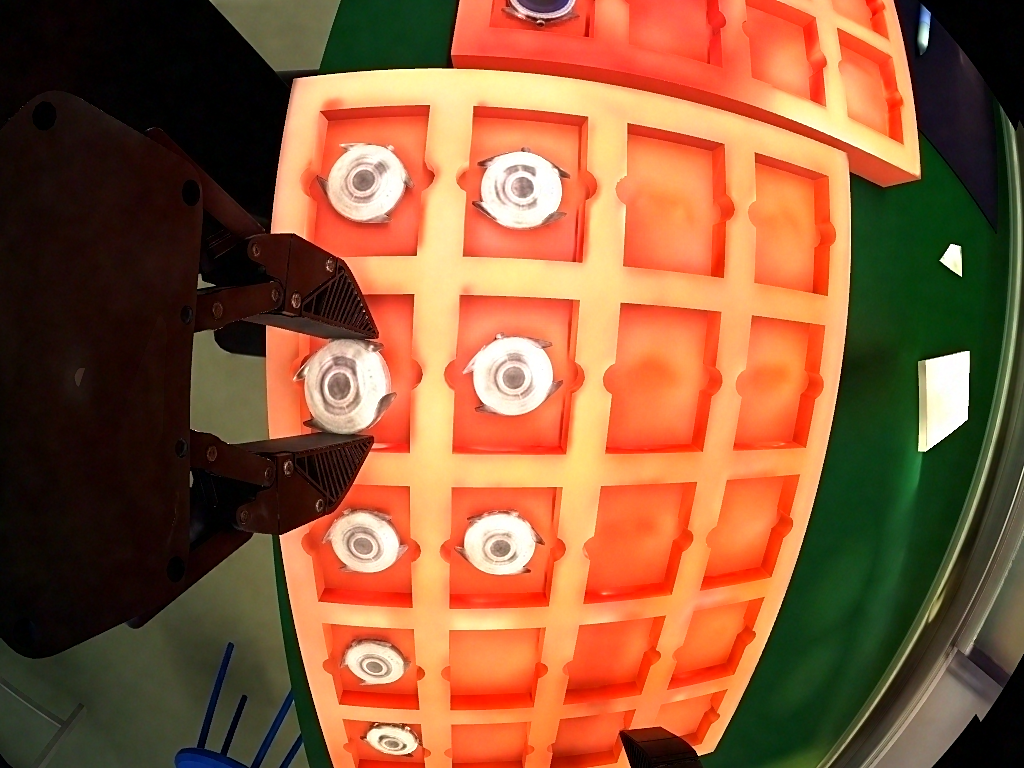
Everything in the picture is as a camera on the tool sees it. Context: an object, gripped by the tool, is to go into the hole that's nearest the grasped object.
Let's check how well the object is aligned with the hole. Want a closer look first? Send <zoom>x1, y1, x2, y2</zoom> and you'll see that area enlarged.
<zoom>200, 190, 530, 520</zoom>
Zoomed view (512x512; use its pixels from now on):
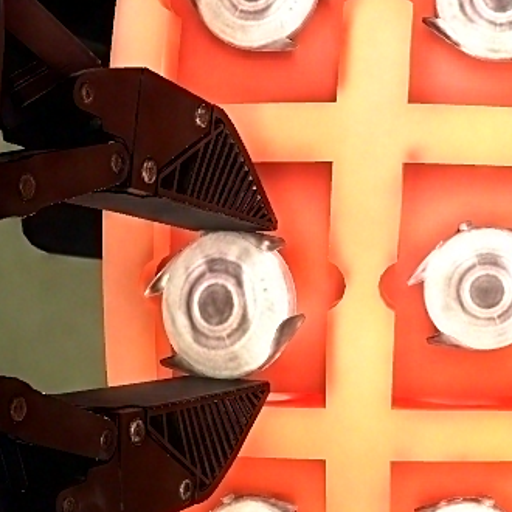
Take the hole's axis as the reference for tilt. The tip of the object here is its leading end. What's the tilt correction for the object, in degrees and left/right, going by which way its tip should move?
14° left
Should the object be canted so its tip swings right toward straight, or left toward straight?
Left
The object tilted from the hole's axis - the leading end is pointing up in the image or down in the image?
Down
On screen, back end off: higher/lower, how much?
Higher, 12°
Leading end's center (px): (233, 305)
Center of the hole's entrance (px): (238, 287)
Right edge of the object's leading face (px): (298, 303)
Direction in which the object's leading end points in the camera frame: [0.17, 0.03, 0.99]
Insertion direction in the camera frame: [-0.08, -0.18, 0.98]
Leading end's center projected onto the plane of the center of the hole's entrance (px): (256, 289)
